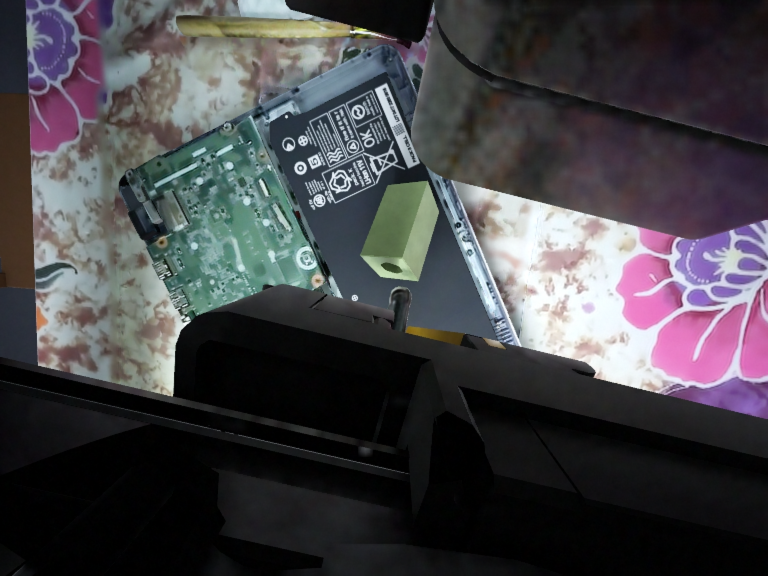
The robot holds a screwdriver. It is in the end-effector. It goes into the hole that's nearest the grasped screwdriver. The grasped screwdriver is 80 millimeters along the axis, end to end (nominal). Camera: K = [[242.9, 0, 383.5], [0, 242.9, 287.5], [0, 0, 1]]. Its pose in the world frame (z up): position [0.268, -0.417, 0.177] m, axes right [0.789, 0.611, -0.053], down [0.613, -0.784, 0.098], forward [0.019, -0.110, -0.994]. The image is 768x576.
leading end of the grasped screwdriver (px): [402, 289]
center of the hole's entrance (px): [391, 268]
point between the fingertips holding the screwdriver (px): [392, 335]
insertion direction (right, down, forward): [0.31, -0.90, 0.30]
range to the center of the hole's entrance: 12.2 cm
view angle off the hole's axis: 67°
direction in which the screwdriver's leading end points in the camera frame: [0.21, -0.89, 0.40]
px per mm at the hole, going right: 2.0
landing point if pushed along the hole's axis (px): [408, 271]
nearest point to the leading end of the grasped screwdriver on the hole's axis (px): [385, 285]

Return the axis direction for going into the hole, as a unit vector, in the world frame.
[-0.30, 0.86, -0.40]

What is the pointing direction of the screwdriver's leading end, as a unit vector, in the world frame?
[-0.37, 0.78, -0.50]

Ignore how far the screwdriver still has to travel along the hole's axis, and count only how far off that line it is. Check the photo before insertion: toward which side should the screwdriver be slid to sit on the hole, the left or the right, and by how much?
The left, 8.2 mm

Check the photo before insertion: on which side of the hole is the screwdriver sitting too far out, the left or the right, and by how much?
The right, 8.2 mm

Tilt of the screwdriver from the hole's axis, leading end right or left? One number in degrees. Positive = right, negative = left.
-6

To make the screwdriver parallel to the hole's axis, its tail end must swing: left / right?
left

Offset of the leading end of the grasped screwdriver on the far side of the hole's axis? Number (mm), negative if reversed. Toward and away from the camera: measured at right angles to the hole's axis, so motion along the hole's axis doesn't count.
-2.4

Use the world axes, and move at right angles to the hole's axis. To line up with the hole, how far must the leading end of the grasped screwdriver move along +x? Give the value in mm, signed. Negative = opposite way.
-7.3

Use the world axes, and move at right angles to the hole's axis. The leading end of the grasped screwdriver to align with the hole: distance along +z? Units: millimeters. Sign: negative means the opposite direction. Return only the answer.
-2.3

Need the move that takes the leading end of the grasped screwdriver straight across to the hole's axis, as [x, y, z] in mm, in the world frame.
[-7.3, -3.7, -2.3]

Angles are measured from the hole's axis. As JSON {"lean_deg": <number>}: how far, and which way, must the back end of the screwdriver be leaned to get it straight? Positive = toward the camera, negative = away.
{"lean_deg": -6}

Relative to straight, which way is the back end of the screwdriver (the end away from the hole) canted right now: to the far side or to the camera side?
Camera side
